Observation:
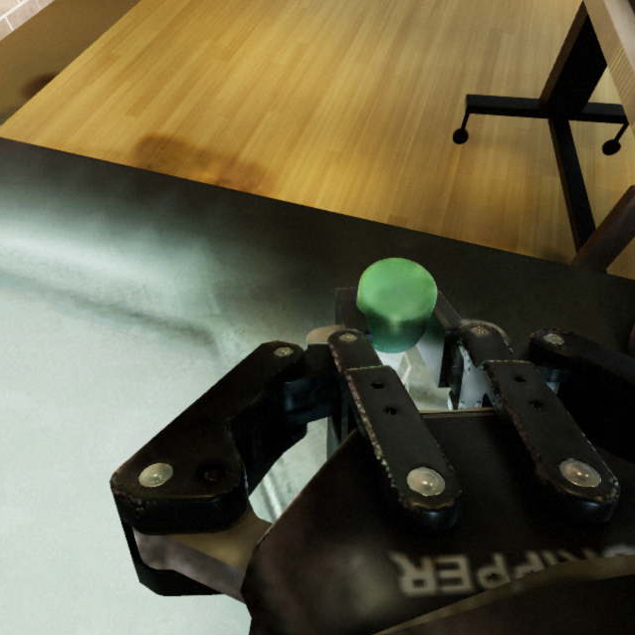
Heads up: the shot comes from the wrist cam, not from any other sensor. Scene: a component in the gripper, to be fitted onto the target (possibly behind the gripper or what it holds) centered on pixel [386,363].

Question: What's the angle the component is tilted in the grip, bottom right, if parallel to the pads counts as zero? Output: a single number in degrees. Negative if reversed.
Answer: 1
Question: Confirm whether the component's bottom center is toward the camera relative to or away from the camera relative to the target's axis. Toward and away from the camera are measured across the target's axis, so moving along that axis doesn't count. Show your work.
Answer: Bottom at [388, 323], target at [386, 363]
Gap along the axis ≈ 30.1 mm
Pushed straight on, it lands at [379, 359]
Its miss has a component of 2.1 px away from the camera
Scale that way ≈ 2.14 px/mm
Offset = 2.1 / 2.14 = 1.0 mm
Answer: Away
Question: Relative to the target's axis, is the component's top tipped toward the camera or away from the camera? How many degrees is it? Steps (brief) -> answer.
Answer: Bottom at [388, 323]
20 mm back along its center line: [397, 291]
If it were straight, that would be at [397, 292]
The difference has a component of 0.7 px away from the camera
At about 2.53 px/mm, that's 0.7 / 2.53 = 0.3 mm
Its top leans asin(0.3 / 20) = 1° that way, so its bottom points toward the camera
Answer: Away, 1°
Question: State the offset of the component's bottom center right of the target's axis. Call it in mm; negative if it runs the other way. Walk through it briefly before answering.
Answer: Bottom at [388, 323], target at [386, 363]
Gap along the axis ≈ 30.1 mm
Pushed straight on, it lands at [379, 359]
Its miss has a component of 8.0 px left
Scale that way ≈ 2.43 px/mm
Offset = 8.0 / 2.43 = 3.3 mm
Answer: -3.3
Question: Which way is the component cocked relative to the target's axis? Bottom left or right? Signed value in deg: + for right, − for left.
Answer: 0
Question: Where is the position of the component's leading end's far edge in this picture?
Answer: [396, 296]
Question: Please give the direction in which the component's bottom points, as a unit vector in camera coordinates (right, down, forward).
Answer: [0.00, 0.52, 0.85]
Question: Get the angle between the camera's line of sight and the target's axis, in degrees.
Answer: 26°
